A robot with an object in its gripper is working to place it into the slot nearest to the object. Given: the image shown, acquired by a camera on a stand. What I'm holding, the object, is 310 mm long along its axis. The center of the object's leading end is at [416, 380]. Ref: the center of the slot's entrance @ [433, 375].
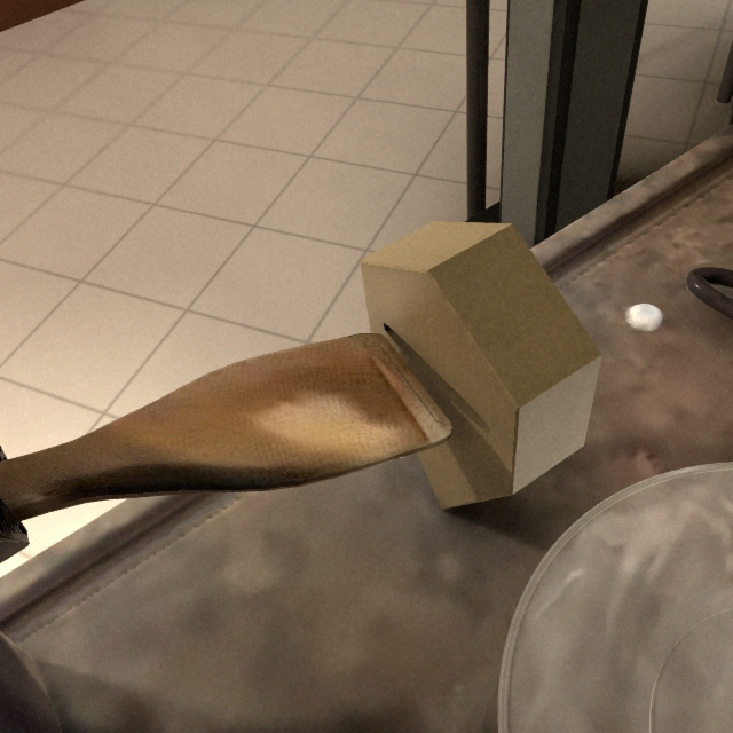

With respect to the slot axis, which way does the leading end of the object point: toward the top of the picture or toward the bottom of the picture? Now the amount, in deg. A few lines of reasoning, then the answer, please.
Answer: Leading end at [416, 380]
50 mm back along its center line: [289, 415]
If it were straight, that would be at [299, 450]
The difference has a component of 34.4 px toward the top of the picture
At about 2.93 px/mm, that's 34.4 / 2.93 = 11.7 mm
Its tail end leans asin(11.7 / 50) = 14° that way, so its leading end points toward the bottom of the picture
Answer: 14° down
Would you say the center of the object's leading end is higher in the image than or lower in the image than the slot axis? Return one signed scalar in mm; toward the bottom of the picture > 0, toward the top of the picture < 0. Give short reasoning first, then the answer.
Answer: Leading end at [416, 380], slot at [433, 375]
Gap along the axis ≈ 6.9 mm
Pushed straight in, it lands at [431, 370]
Its miss has a component of 4.7 px toward the top of the picture
Scale that way ≈ 2.71 px/mm
Offset = 4.7 / 2.71 = 1.7 mm
Answer: -1.7
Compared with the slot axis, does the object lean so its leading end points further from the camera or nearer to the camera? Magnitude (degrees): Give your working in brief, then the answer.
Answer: If it were straight, the object would be seen about 70° from end-on
It's seen about 62° from end-on
Its tail end leans 70 - 62 = 8° nearer to the camera, so its leading end points further from the camera
Answer: 8° further
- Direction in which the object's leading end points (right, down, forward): [0.88, -0.23, 0.42]
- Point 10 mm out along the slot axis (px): [411, 388]
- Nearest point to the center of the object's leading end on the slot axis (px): [418, 384]
